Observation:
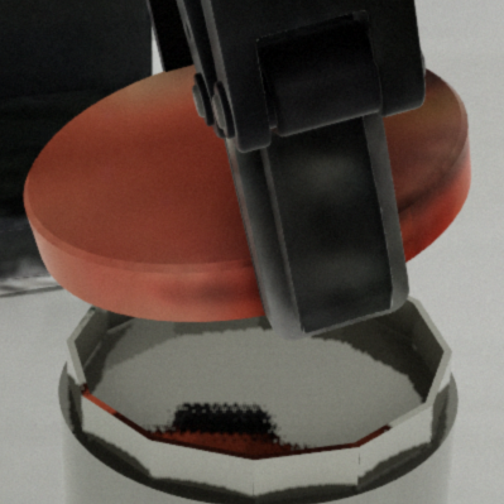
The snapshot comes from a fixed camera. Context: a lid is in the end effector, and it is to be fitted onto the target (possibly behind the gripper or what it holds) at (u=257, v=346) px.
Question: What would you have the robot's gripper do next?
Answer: Swing the lid's tail end 11° right and 2° away from the camera, pivoting on its lower end. Shift the lid 1.7 mm right and 2.5 mm toward the camera. Then guide it straight on.
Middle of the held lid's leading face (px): x=250, y=197
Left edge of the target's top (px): x=68, y=341
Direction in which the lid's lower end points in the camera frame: [0.22, 0.83, 0.51]
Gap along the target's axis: 29.0 mm
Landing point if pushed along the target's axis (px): x=248, y=338
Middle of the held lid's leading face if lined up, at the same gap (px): x=260, y=204
